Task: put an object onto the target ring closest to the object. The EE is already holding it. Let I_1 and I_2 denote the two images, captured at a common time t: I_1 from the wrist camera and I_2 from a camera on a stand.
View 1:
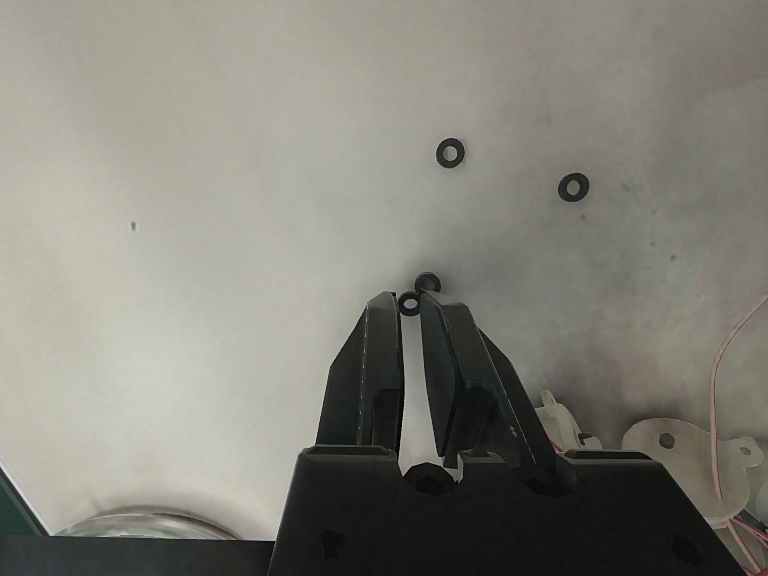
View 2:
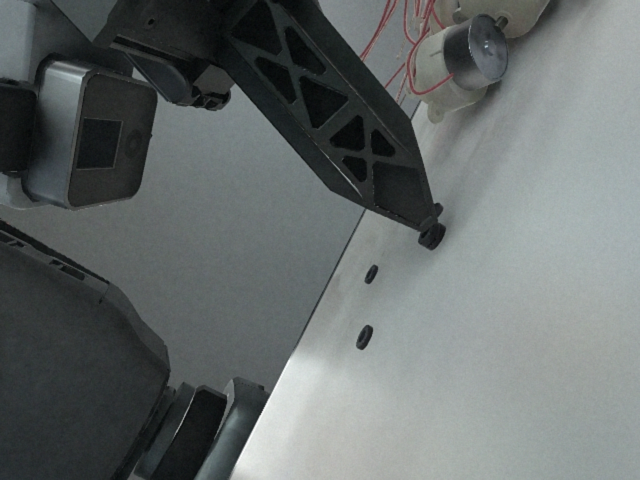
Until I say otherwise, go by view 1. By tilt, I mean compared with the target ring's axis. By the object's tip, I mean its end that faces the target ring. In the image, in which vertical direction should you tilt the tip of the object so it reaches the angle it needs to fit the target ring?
Down
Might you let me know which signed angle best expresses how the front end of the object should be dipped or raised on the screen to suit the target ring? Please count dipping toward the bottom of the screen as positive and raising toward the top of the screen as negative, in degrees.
+15°
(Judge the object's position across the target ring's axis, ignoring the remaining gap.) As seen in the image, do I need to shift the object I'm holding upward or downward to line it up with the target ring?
upward
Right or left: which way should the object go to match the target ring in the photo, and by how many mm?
Right, 6.2 mm
